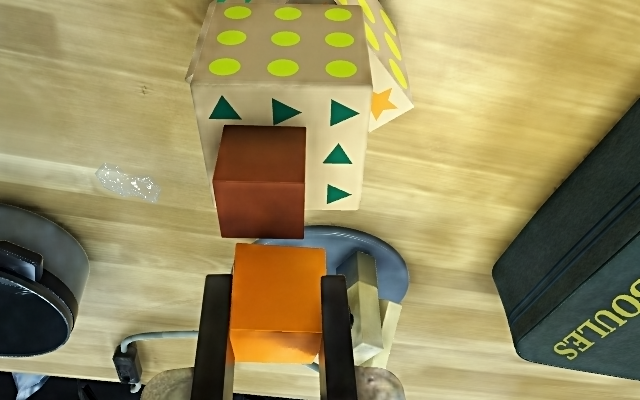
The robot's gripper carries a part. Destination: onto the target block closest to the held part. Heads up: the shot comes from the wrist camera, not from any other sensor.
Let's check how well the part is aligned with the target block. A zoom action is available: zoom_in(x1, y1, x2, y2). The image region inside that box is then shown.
zoom_in(140, 110, 430, 400)
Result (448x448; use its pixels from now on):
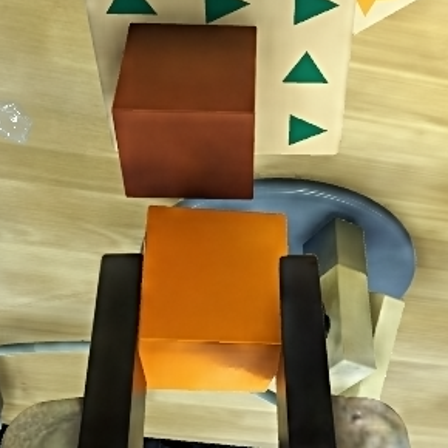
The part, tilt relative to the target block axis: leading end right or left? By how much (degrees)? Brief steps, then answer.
Leading end at (210, 240)
20 mm back along its center line: (208, 339)
If it were straight, that would be at (203, 332)
The difference has a component of 5.6 px right
At about 5.6 px/mm, that's 5.6 / 5.6 = 1.0 mm
Its back end leans asin(1.0 / 20) = 3° that way, so its leading end points left
Answer: left, 3°
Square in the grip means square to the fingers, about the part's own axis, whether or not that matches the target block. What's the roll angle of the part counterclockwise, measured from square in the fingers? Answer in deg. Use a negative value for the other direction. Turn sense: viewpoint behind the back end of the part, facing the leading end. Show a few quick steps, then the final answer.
Across its leading end, its midline runs from (144, 236) to (274, 244)
Square in the fingers, that would run from (144, 240) to (275, 240)
So it's rolled about 7° clockwise
Answer: -7
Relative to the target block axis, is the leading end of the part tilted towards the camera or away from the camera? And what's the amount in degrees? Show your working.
Leading end at (210, 240)
20 mm back along its center line: (208, 339)
If it were straight, that would be at (203, 332)
The difference has a component of 8.1 px away from the camera
At about 2.84 px/mm, that's 8.1 / 2.84 = 2.9 mm
Its back end leans asin(2.9 / 20) = 8° that way, so its leading end points towards the camera
Answer: towards, 8°
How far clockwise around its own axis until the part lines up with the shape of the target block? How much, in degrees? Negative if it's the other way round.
-8
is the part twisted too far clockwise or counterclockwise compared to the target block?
clockwise
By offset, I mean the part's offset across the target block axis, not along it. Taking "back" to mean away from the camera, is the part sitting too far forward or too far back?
too far back
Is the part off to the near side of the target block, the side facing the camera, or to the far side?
far
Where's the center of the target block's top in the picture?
(186, 158)
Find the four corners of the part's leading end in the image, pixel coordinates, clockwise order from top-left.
(148, 203), (286, 212), (263, 272), (141, 266)
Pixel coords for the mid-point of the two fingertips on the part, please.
(211, 284)
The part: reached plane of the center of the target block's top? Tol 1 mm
no
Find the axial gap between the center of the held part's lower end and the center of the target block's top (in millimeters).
8.3 mm
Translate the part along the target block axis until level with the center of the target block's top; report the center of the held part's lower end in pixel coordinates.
(212, 207)
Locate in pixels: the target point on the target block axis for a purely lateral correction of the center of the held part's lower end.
(182, 192)
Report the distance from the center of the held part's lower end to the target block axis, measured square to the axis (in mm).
15.3 mm
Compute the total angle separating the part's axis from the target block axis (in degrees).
9°
